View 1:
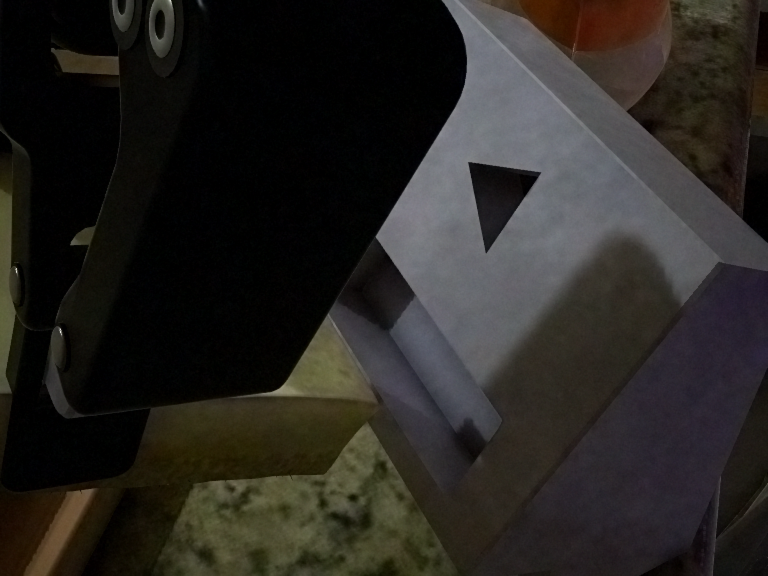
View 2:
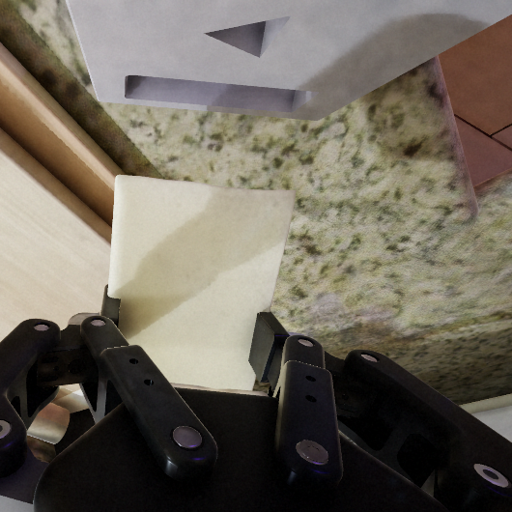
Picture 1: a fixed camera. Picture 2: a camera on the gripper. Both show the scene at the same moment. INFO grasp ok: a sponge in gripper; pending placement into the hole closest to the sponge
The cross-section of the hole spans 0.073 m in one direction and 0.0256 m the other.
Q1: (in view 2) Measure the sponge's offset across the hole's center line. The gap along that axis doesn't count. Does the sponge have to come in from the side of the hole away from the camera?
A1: No

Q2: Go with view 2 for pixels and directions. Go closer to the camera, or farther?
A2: Farther.
